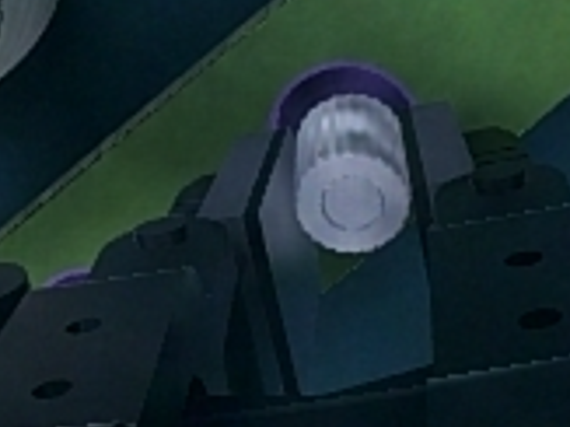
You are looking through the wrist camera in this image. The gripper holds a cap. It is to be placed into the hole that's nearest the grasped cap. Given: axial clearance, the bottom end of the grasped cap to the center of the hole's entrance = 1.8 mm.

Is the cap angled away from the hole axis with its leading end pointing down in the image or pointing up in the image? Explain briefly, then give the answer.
Leading end at [351, 144]
10 mm back along its center line: [352, 176]
If it were straight, that would be at [351, 163]
The difference has a component of 13.1 px down in the image
At about 7.58 px/mm, that's 13.1 / 7.58 = 1.7 mm
Its tail end leans asin(1.7 / 10) = 10° that way, so its leading end points up in the image
=> up
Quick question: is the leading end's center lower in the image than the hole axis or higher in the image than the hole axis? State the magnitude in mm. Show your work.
Leading end at [351, 144], hole at [345, 139]
Gap along the axis ≈ 1.8 mm
Pushed straight in, it lands at [352, 141]
Its miss has a component of 1.8 px down in the image
Scale that way ≈ 7.07 px/mm
Offset = 1.8 / 7.07 = 0.3 mm
=> lower, 0.3 mm
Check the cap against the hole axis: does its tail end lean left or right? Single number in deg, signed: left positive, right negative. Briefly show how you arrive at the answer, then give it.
Leading end at [351, 144]
10 mm back along its center line: [352, 176]
If it were straight, that would be at [351, 163]
The difference has a component of 0.2 px right
At about 7.91 px/mm, that's 0.2 / 7.91 = 0.0 mm
Its tail end leans asin(0.0 / 10) = 0° that way
=> 0
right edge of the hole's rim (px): [419, 138]
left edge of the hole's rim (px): [272, 139]
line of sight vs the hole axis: 14°
